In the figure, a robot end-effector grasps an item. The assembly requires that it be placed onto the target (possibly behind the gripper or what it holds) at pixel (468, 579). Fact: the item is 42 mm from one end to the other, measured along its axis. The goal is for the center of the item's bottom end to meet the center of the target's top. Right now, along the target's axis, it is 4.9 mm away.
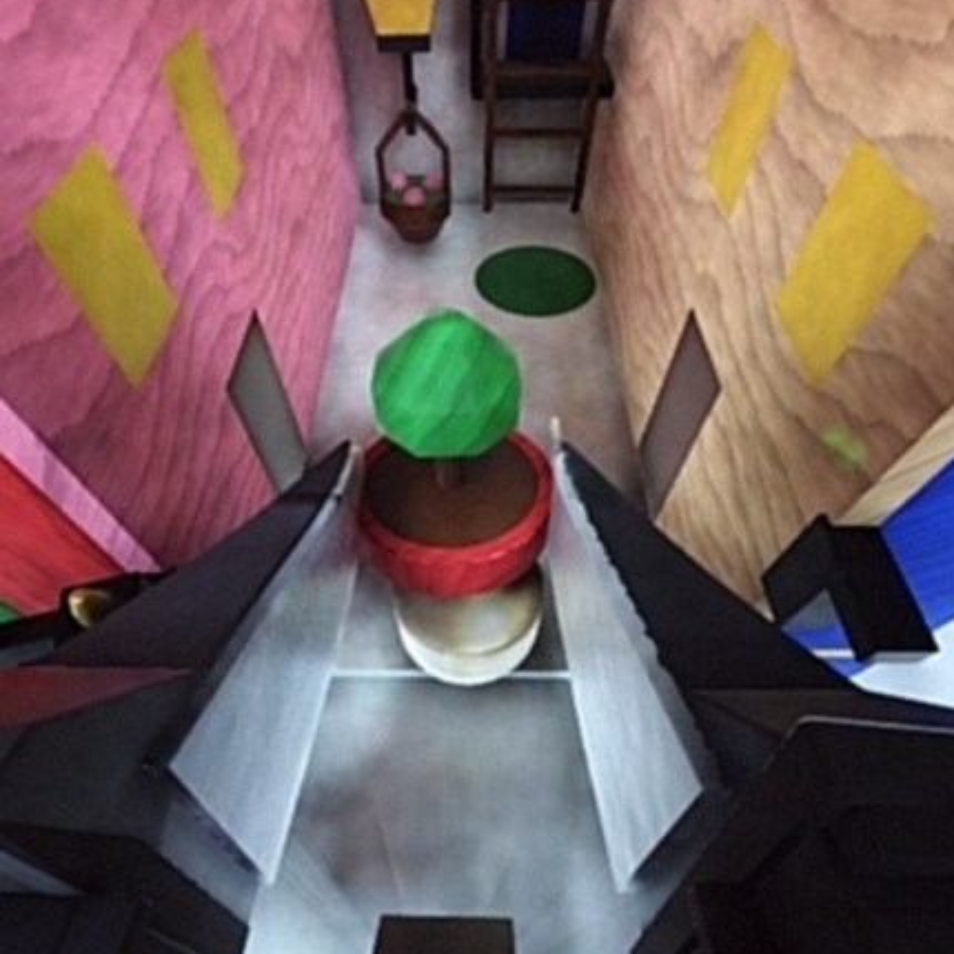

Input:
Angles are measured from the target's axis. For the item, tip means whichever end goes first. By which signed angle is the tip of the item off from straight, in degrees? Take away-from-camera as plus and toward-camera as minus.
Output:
-7.2°

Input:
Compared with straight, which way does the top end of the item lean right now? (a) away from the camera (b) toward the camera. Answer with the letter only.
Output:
a

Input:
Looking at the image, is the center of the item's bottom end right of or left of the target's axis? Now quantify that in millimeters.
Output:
2.6 mm left

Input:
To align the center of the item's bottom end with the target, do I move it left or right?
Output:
Right

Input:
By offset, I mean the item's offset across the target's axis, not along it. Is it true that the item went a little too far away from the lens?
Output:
Yes

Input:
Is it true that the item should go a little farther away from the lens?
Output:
No

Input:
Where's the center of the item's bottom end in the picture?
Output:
[453, 516]

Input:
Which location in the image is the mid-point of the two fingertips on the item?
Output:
[452, 467]

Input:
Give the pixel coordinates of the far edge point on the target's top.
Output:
[466, 516]

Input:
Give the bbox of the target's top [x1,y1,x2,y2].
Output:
[392, 516, 543, 652]

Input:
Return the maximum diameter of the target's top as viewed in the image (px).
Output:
152

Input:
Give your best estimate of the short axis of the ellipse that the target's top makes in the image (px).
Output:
135

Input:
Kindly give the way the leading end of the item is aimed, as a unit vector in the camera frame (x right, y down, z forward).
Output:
[0.02, 0.66, 0.75]

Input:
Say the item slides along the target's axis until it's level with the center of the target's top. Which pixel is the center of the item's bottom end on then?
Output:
[454, 530]

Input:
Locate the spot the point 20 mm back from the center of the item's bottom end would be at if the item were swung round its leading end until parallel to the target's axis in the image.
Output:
[450, 449]
